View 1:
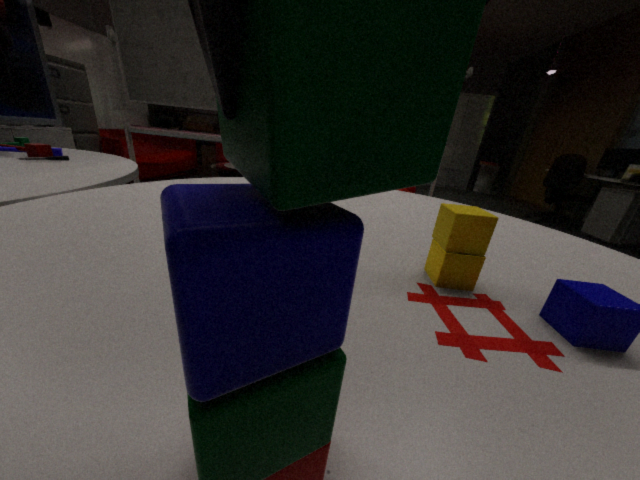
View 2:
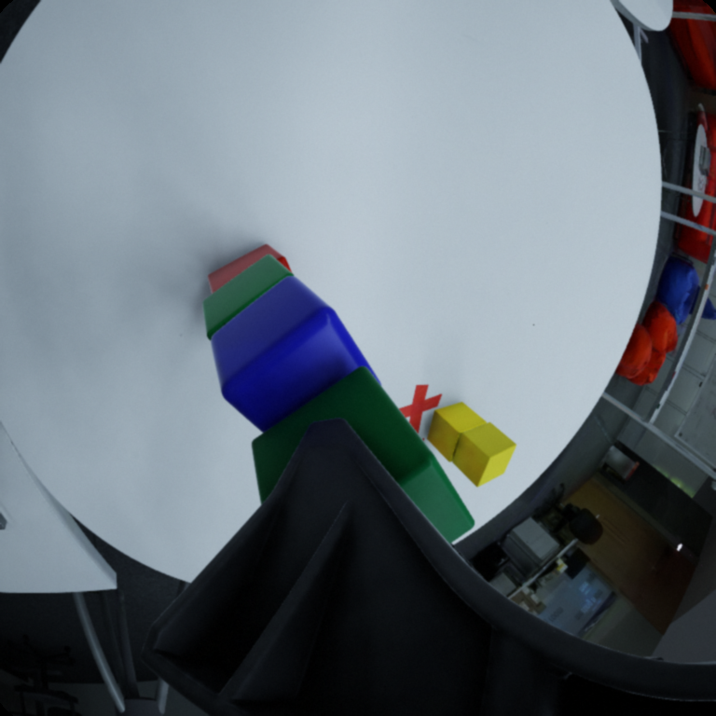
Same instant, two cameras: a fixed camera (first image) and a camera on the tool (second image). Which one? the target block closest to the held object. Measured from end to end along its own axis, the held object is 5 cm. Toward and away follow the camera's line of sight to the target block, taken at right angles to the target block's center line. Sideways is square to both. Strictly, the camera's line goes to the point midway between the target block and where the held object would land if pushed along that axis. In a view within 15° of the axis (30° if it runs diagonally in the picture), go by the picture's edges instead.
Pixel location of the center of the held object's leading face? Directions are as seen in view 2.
(339, 442)
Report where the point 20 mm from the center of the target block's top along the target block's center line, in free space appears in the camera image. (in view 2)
(334, 428)
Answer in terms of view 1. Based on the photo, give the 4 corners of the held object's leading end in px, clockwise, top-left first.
(223, 159), (342, 150), (437, 184), (276, 215)
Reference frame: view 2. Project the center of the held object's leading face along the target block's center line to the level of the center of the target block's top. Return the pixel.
(330, 428)
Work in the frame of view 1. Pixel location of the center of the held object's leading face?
(321, 171)
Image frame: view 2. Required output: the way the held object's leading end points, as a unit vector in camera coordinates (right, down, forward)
[-0.32, -0.43, 0.84]
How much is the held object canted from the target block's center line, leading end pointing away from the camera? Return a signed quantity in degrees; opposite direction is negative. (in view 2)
6
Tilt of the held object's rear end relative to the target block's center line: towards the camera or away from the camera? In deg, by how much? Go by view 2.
Towards, 6 degrees
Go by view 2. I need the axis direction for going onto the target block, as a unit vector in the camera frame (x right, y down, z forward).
[-0.45, -0.45, 0.77]
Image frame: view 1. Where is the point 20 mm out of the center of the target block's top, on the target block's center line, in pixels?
(256, 125)
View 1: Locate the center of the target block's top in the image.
(256, 197)
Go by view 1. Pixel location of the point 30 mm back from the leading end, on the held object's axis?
(325, 55)
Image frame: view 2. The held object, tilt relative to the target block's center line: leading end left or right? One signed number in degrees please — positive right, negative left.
6
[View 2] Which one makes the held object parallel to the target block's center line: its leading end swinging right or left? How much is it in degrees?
Left, 6 degrees
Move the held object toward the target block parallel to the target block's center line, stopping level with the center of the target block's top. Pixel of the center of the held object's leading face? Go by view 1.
(318, 197)
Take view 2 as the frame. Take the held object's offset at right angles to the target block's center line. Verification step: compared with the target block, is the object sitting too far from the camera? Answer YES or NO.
YES
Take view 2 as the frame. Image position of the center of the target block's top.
(312, 395)
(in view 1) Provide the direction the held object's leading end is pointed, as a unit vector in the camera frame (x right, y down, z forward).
[-0.04, 0.86, 0.51]
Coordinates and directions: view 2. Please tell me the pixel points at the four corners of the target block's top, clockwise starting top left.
(224, 396), (331, 312), (384, 393), (298, 460)
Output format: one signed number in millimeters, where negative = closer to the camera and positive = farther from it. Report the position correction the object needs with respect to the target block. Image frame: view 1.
-5.1
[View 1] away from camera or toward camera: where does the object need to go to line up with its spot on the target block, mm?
toward camera, 5.1 mm
